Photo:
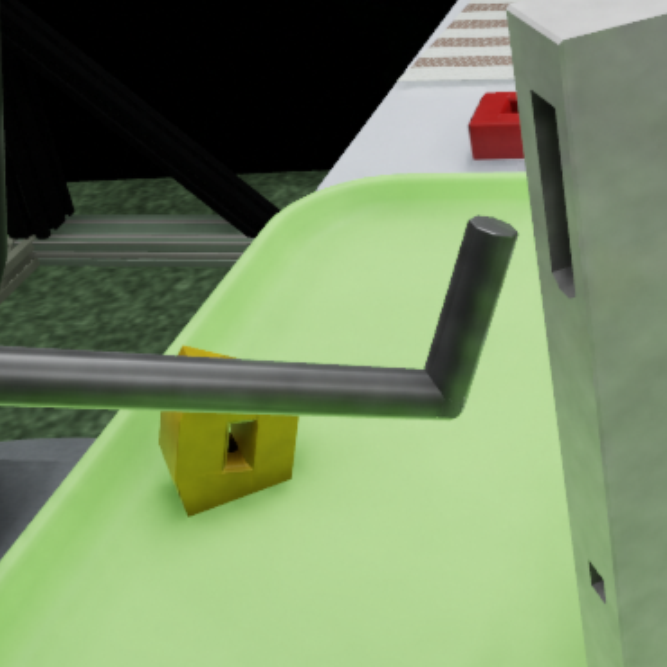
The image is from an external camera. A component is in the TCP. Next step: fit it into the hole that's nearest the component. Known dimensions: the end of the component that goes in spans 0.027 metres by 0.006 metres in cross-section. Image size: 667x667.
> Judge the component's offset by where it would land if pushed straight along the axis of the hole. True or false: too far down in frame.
True
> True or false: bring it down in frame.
False
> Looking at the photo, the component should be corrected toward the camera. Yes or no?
No
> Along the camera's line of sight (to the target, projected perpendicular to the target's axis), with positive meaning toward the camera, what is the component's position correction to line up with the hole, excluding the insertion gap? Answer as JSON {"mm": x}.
{"mm": -1.8}
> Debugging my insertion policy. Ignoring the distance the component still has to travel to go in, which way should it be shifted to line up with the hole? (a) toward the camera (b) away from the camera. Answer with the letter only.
b
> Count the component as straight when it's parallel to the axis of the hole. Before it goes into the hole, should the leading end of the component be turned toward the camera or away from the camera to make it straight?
toward
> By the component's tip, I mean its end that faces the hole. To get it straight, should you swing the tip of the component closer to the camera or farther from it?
closer
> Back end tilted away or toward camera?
toward
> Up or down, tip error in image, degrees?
Down 20°
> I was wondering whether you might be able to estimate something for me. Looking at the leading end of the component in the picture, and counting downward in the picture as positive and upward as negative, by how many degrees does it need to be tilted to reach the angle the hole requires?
-20°
